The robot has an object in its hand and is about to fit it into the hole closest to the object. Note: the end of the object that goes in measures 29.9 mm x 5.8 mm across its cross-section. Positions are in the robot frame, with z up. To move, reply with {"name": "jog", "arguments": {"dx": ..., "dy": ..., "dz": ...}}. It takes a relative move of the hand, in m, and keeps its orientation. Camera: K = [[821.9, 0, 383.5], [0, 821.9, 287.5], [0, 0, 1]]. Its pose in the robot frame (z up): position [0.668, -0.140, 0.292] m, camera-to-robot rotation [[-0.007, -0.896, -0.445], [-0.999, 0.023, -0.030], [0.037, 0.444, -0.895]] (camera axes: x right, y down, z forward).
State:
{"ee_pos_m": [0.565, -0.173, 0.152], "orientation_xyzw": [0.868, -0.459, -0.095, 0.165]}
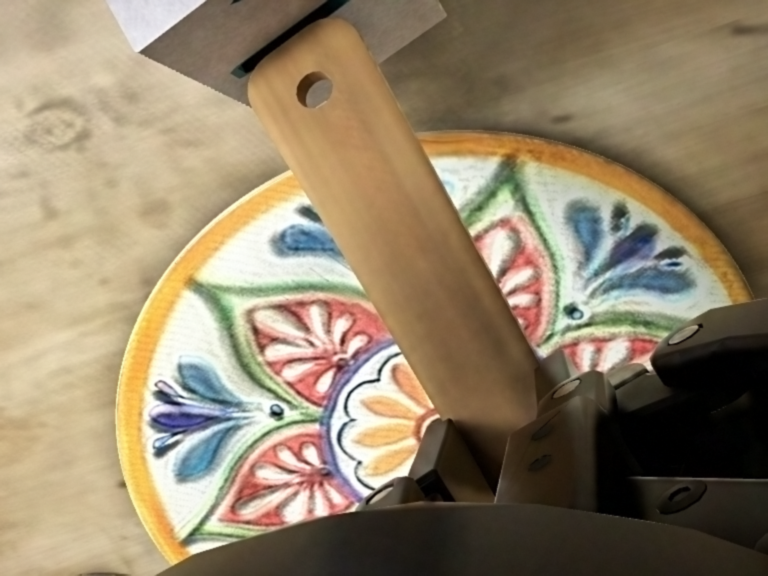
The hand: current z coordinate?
0.152

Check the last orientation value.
[0.868, -0.459, -0.095, 0.165]
